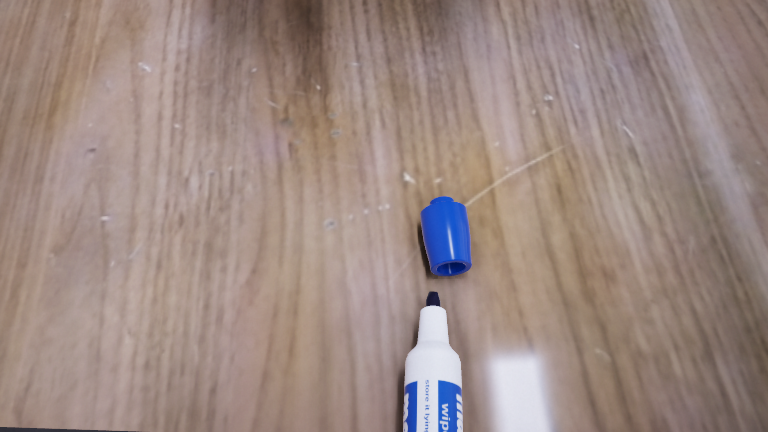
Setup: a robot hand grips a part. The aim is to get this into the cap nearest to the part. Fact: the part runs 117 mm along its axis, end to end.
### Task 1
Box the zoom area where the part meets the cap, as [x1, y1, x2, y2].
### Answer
[360, 230, 510, 380]
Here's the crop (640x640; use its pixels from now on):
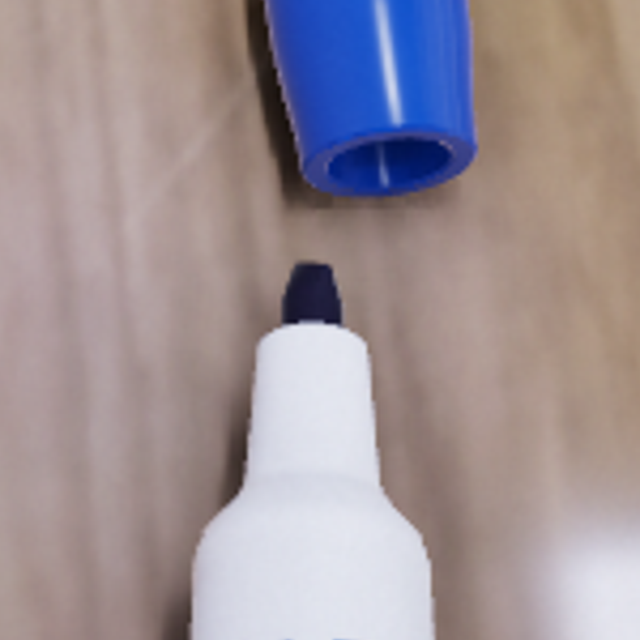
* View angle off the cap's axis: 68°
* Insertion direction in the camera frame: [-0.08, -0.88, 0.47]
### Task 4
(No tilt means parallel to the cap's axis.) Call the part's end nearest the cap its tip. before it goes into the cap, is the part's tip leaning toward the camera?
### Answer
no
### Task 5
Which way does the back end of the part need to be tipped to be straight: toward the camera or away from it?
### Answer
The back end needs to be tipped away from the camera.
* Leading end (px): [306, 255]
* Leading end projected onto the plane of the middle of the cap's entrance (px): [292, 152]
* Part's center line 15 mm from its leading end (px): [305, 422]
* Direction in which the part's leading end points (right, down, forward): [0.05, -0.81, 0.59]
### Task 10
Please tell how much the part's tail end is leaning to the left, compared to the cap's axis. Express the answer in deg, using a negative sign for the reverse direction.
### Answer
6
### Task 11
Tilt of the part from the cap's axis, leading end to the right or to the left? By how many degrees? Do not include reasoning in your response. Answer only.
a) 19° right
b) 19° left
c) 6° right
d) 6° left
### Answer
c
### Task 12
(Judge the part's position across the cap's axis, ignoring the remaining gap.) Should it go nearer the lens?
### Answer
No
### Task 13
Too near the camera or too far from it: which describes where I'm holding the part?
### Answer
Too near the camera.
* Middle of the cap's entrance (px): [389, 164]
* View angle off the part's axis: 61°
